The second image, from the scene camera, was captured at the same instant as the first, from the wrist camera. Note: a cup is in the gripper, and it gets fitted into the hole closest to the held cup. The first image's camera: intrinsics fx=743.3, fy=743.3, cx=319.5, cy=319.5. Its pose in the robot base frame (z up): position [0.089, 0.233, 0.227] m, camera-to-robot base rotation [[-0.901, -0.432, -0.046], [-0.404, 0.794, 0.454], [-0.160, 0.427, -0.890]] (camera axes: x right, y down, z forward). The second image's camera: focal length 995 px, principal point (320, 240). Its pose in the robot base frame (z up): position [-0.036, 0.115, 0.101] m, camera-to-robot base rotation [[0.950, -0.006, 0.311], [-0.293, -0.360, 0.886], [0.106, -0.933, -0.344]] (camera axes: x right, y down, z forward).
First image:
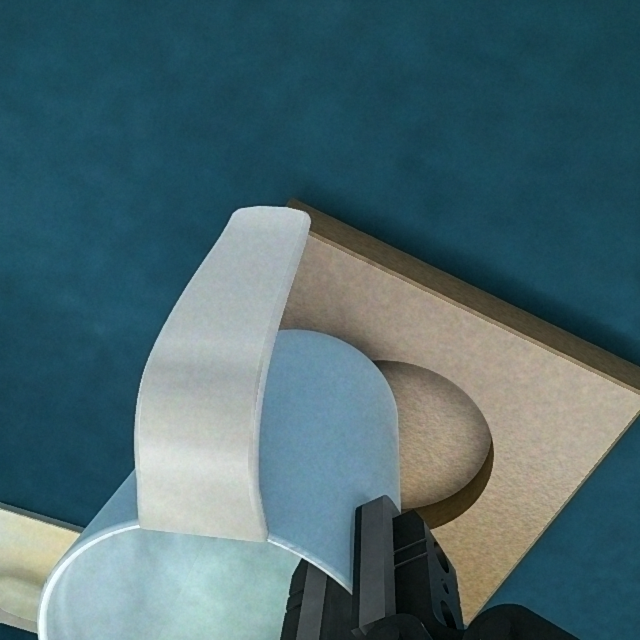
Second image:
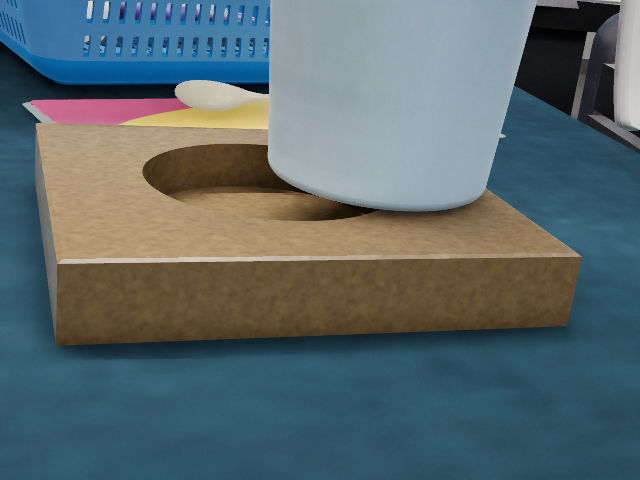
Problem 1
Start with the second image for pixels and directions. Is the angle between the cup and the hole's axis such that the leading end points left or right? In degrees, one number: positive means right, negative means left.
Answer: -1
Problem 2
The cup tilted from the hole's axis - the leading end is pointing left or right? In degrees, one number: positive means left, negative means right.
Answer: 1
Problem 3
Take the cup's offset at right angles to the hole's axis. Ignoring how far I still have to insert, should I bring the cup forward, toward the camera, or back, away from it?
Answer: I should bring it forward.
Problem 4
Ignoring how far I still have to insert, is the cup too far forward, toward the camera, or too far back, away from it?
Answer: It's too far back.
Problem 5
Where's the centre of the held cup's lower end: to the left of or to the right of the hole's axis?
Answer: Right
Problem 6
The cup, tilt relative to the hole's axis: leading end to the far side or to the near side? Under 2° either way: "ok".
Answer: ok
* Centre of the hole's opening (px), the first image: (386, 452)
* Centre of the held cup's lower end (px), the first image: (303, 412)
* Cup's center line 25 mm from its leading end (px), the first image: (288, 455)
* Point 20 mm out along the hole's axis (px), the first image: (381, 489)
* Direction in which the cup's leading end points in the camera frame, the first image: [0.16, -0.41, 0.90]
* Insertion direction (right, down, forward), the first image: [0.16, -0.43, 0.89]
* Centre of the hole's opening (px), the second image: (269, 178)
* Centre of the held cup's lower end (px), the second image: (375, 176)
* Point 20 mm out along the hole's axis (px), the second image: (276, 108)
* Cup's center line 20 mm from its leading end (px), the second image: (385, 109)
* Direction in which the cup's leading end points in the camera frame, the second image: [-0.12, 0.93, 0.35]
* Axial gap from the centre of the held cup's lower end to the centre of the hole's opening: 1.3 mm
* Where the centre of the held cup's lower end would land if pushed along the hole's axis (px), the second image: (375, 180)
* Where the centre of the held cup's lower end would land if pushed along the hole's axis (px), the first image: (304, 410)
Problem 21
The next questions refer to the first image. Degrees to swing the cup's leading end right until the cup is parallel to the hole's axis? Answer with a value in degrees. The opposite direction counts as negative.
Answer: 0
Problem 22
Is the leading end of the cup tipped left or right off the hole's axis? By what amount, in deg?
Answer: 0°
